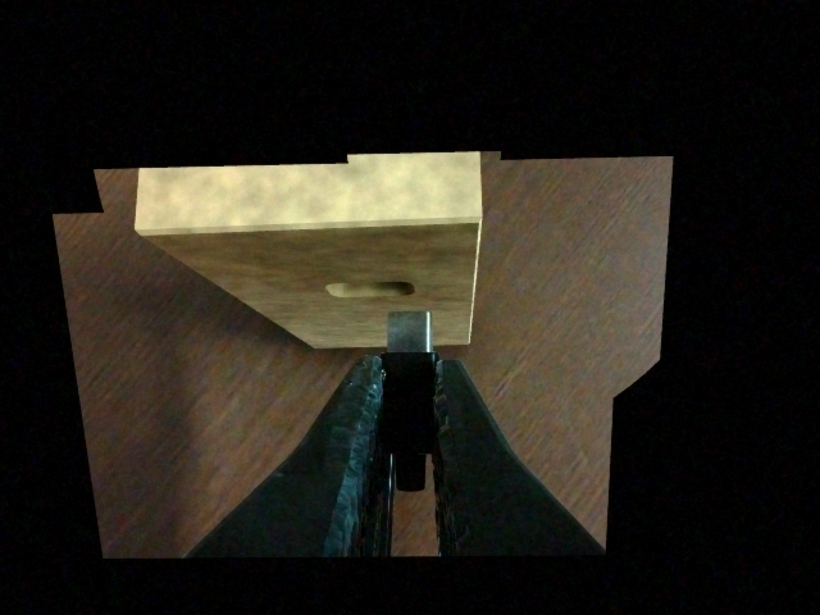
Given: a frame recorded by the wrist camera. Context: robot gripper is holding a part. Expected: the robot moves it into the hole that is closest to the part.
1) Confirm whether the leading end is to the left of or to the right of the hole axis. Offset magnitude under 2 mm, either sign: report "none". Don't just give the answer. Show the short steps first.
Leading end at (409, 311), hole at (370, 289)
Gap along the axis ≈ 4.3 mm
Pushed straight in, it lands at (409, 288)
Its miss has a component of 38.4 px to the right
Scale that way ≈ 5.45 px/mm
Offset = 38.4 / 5.45 = 7.0 mm
=> right

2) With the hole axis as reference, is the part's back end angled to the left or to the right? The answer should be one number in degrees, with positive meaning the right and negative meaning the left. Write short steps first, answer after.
Leading end at (409, 311)
30 mm back along its center line: (410, 481)
If it were straight, that would be at (412, 482)
The difference has a component of 1.1 px to the left
At about 5.74 px/mm, that's 1.1 / 5.74 = 0.2 mm
Its back end leans asin(0.2 / 30) = 0° that way
=> 0

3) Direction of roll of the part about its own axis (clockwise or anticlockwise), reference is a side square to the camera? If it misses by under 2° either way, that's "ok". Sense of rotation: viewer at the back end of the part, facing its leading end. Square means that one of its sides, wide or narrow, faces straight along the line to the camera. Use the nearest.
anticlockwise

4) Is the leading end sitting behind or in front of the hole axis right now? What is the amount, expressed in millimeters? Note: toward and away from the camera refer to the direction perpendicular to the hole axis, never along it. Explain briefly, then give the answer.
Leading end at (409, 311), hole at (370, 289)
Gap along the axis ≈ 4.3 mm
Pushed straight in, it lands at (409, 288)
Its miss has a component of 0.7 px toward the viewer
Scale that way ≈ 1.26 px/mm
Offset = 0.7 / 1.26 = 0.6 mm
=> 0.6 mm in front

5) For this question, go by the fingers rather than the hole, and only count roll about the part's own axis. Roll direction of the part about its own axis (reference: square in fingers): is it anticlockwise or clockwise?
anticlockwise

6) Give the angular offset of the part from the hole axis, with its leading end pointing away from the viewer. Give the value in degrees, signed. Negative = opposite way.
-4

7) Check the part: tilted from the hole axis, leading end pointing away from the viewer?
no
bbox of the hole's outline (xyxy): [325, 281, 414, 297]
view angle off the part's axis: 83°
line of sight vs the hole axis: 77°
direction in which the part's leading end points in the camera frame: [-0.01, -0.99, 0.13]
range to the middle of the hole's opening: 12.0 cm
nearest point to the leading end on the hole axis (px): (371, 312)
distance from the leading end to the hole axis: 7.1 mm
